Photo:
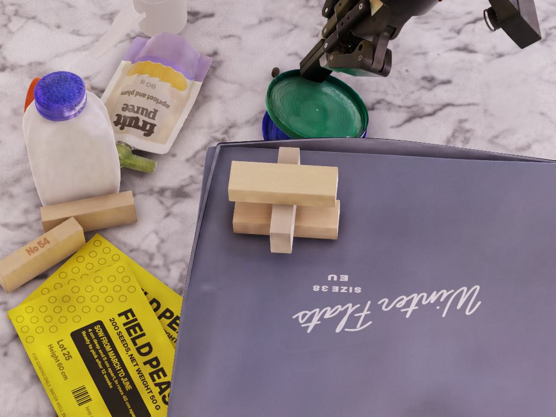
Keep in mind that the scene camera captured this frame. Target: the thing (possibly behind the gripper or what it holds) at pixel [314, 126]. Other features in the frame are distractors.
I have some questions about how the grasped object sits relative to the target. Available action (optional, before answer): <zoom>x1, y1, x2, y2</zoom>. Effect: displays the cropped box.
<zoom>220, 50, 400, 230</zoom>
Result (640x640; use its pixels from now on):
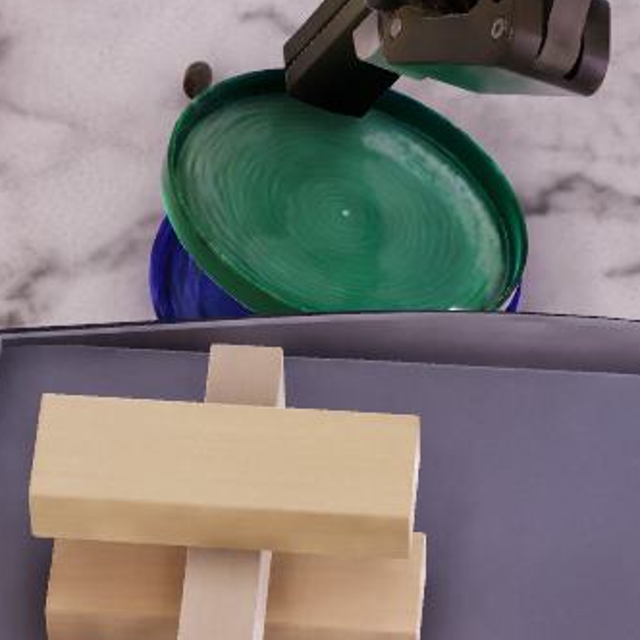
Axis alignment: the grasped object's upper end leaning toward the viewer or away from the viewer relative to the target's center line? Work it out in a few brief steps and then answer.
Bottom at (339, 220)
10 mm back along its center line: (352, 191)
If it were straight, that would be at (339, 194)
The difference has a component of 4.2 px away from the viewer
At about 3.36 px/mm, that's 4.2 / 3.36 = 1.2 mm
Its upper end leans asin(1.2 / 10) = 7° that way, so its bottom points toward the viewer
Final answer: Away
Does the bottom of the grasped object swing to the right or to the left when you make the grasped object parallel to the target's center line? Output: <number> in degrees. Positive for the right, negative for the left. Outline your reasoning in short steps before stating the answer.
Bottom at (339, 220)
10 mm back along its center line: (352, 191)
If it were straight, that would be at (339, 194)
The difference has a component of 13.1 px to the right
At about 4.28 px/mm, that's 13.1 / 4.28 = 3.1 mm
Its upper end leans asin(3.1 / 10) = 18° that way, so its bottom points to the left
Final answer: 18
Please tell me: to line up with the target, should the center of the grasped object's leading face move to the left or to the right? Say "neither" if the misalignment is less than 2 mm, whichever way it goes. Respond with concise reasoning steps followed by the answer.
Bottom at (339, 220), target at (335, 270)
Gap along the axis ≈ 19.1 mm
Pushed straight on, it lands at (340, 270)
Its miss has a component of 5.7 px to the right
Scale that way ≈ 4.21 px/mm
Offset = 5.7 / 4.21 = 1.4 mm
Final answer: neither
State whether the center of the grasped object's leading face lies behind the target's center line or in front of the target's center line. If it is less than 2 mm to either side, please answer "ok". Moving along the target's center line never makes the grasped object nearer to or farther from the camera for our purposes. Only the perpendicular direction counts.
ok
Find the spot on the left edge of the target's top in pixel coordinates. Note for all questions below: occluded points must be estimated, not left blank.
(147, 274)
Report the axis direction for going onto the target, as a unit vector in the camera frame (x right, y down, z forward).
[0.03, 0.57, 0.82]
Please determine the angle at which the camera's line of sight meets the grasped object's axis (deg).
48°
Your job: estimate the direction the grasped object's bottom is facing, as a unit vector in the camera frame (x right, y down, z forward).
[-0.28, 0.65, 0.71]
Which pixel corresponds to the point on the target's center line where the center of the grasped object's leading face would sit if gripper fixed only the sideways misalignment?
(334, 221)
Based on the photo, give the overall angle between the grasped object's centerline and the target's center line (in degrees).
19°
